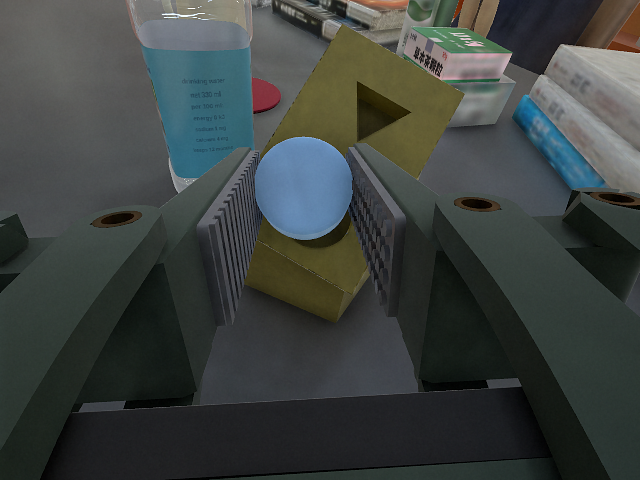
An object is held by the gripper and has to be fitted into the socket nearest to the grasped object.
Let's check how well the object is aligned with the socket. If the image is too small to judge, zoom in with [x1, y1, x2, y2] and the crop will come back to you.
[240, 120, 400, 280]
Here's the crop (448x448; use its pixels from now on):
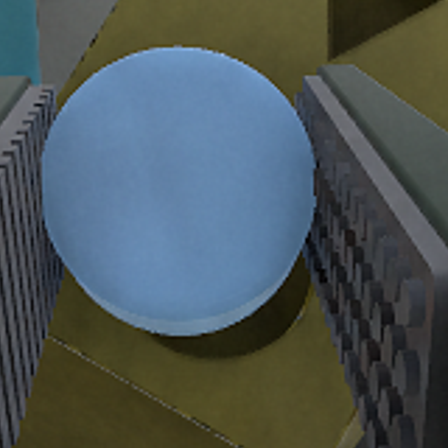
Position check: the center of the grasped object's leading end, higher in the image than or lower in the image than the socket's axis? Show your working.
Leading end at (181, 214), socket at (214, 252)
Gap along the axis ≈ 19.6 mm
Pushed straight in, it lands at (182, 244)
Its miss has a component of 8.5 px toward the top of the picture
Scale that way ≈ 6.57 px/mm
Offset = 8.5 / 6.57 = 1.3 mm
=> higher
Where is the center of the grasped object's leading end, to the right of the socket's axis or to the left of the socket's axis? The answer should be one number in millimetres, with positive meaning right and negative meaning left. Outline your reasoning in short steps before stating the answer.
Leading end at (181, 214), socket at (214, 252)
Gap along the axis ≈ 19.6 mm
Pushed straight in, it lands at (182, 244)
Its miss has a component of 32.3 px left
Scale that way ≈ 6.66 px/mm
Offset = 32.3 / 6.66 = 4.8 mm
=> -4.8
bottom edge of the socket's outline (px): (214, 359)
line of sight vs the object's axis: 12 degrees
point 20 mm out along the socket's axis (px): (219, 224)
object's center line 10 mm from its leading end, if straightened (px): (180, 195)
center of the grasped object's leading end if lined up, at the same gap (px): (218, 224)
